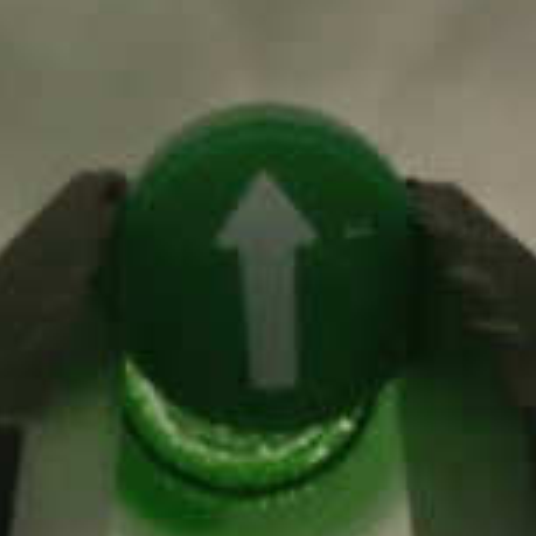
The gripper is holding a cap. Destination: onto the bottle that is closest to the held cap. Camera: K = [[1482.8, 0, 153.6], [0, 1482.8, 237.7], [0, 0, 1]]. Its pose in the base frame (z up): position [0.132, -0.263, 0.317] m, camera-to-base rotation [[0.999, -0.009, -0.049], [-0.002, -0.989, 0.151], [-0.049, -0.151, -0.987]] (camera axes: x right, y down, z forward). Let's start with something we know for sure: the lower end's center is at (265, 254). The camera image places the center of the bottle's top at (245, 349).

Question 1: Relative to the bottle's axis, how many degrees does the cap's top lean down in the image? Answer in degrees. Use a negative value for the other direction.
20
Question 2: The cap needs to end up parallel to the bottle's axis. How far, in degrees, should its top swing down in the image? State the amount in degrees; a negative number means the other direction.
-20
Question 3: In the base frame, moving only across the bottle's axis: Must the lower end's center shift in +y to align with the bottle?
no
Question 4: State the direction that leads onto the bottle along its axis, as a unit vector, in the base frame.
[0.00, 0.00, -1.00]
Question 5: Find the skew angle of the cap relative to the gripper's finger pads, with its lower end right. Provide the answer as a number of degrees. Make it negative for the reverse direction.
-1
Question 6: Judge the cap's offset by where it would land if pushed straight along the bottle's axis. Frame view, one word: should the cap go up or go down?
down
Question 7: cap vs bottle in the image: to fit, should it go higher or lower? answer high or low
low
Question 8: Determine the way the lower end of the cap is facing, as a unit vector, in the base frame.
[0.01, 0.34, -0.94]
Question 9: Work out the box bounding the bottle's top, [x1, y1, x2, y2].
[125, 231, 366, 470]
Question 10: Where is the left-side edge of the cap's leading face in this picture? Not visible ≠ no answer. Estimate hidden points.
(113, 255)
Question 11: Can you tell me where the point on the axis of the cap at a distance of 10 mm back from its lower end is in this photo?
(268, 277)
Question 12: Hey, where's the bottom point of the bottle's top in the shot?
(246, 472)
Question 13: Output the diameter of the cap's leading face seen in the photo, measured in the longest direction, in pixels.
306
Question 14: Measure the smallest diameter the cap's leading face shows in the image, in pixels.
297
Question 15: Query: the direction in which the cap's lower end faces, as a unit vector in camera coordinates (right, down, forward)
[0.05, -0.20, 0.98]
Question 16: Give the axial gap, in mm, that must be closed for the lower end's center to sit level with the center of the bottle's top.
Unclear from nearly end-on: probably 0 to 13 mm. A side view would settle it.
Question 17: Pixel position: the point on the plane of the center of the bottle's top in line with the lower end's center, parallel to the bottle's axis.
(263, 266)
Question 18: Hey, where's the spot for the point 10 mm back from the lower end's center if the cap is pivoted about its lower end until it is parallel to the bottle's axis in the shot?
(268, 239)
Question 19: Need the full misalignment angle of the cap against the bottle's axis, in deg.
20
